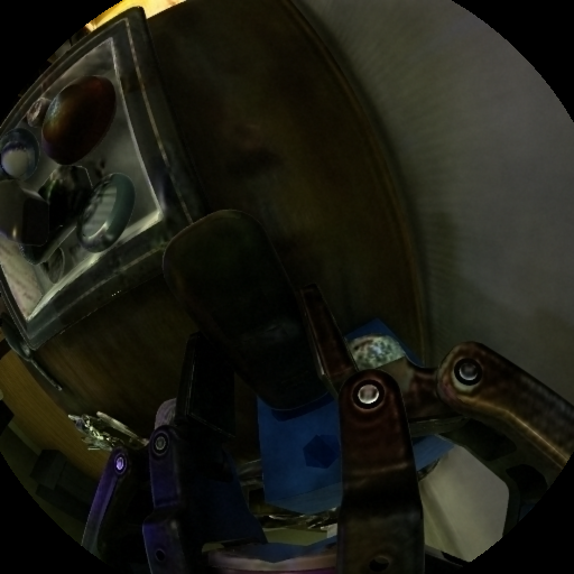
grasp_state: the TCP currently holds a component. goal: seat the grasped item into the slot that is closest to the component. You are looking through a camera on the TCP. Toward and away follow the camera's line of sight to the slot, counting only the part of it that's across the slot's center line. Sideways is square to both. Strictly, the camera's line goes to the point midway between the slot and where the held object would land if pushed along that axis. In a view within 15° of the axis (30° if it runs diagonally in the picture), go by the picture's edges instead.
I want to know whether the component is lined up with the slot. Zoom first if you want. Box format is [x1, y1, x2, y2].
[130, 140, 470, 480]
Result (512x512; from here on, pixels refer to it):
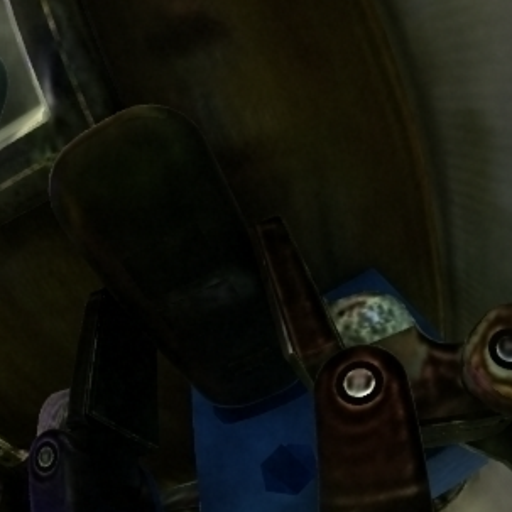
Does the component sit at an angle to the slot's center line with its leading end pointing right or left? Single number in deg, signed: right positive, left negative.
-1
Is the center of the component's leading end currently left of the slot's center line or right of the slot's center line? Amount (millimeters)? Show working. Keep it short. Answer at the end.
Leading end at (265, 388), slot at (266, 389)
Gap along the axis ≈ 0.9 mm
Pushed straight in, it lands at (266, 389)
Its miss has a component of 0.0 px right
Scale that way ≈ 2.98 px/mm
Offset = 0.0 / 2.98 = 0.0 mm
=> 0.0 mm
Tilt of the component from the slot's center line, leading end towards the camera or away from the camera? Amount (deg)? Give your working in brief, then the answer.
If it were straight, the component would be seen about 42° from end-on
It's seen about 36° from end-on
Its rear end leans 42 - 36 = 6° towards the camera, so its leading end points away from the camera
=> 6° away
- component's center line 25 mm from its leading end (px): (235, 346)
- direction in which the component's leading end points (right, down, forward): [0.40, 0.79, 0.46]
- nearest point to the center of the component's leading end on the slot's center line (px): (265, 388)
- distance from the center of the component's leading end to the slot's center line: 0.0 mm
